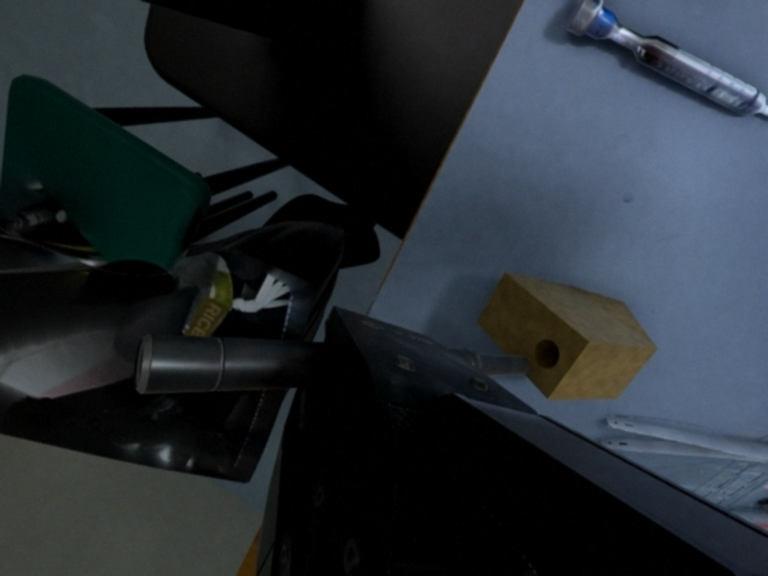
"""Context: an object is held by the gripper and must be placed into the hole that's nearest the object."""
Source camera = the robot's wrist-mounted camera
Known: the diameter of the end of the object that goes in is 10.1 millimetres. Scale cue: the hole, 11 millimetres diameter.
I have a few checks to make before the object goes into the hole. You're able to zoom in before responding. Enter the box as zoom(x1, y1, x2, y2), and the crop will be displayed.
zoom(440, 310, 600, 470)
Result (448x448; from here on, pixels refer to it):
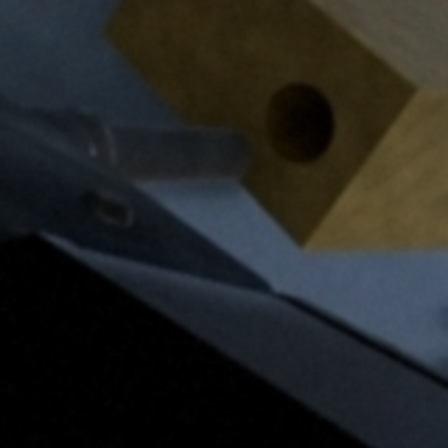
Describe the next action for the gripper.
Tilt the object's rear end 8 degrees away from the camera, pivoting on its leading end. Shift the object 0.0046 m up in the image and 0.0007 m away from the camera. Then slide it straight in.
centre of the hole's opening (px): (298, 123)
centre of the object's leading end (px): (233, 154)
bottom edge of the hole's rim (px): (298, 164)
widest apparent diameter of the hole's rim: 82 px
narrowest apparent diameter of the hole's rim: 69 px
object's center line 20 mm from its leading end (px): (138, 154)
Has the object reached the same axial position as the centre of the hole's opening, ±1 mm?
no
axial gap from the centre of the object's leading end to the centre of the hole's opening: 0.0138 m
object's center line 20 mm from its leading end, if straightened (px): (119, 148)
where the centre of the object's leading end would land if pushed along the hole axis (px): (303, 157)
